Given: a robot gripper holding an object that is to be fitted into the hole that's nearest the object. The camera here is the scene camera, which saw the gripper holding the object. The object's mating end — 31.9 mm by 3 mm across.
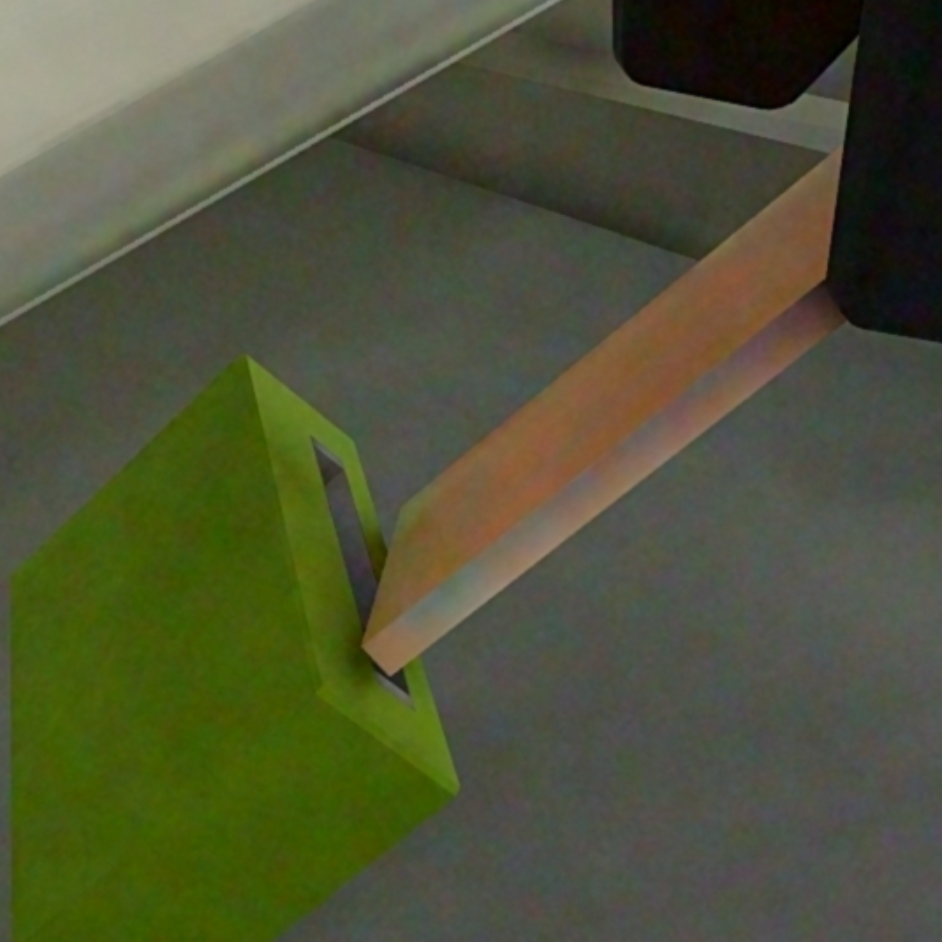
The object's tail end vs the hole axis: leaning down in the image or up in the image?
down

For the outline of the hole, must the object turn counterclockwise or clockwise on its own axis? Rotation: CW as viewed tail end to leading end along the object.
counterclockwise

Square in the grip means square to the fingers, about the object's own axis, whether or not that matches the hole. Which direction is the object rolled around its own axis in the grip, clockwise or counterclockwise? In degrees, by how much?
clockwise, 28°

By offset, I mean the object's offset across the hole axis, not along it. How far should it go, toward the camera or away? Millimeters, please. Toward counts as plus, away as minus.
-3.9 mm

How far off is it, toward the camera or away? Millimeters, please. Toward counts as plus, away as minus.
+3.9 mm

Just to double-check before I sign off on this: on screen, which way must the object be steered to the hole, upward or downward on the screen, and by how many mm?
Upward, 3.4 mm
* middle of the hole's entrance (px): (357, 560)
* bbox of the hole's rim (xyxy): [313, 445, 410, 696]
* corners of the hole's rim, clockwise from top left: (313, 445), (343, 469), (410, 696), (374, 670)
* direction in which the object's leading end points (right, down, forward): [-0.68, 0.62, 0.38]
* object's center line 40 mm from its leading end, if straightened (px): (803, 232)
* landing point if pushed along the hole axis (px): (374, 601)
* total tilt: 2°
